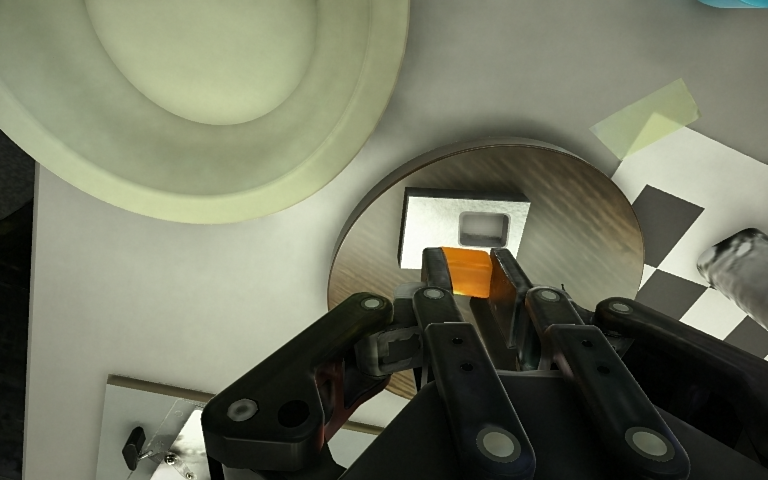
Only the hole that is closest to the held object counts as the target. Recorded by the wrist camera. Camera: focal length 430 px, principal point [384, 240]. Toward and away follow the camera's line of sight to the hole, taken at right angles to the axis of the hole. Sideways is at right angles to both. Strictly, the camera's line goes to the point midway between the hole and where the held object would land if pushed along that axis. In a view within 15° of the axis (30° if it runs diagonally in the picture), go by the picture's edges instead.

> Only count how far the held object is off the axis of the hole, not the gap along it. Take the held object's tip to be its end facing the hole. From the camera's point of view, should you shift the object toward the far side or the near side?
The far side
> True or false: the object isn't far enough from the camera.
True
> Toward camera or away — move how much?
8.1 mm away from the camera.
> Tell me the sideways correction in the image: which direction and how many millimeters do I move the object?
Right, 14.8 mm
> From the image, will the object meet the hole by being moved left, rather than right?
No
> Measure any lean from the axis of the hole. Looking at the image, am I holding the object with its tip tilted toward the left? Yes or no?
No
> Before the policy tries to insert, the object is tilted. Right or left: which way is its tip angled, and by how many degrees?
Right, 9 degrees
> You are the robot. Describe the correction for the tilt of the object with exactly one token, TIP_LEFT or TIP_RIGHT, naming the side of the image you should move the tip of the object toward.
TIP_LEFT
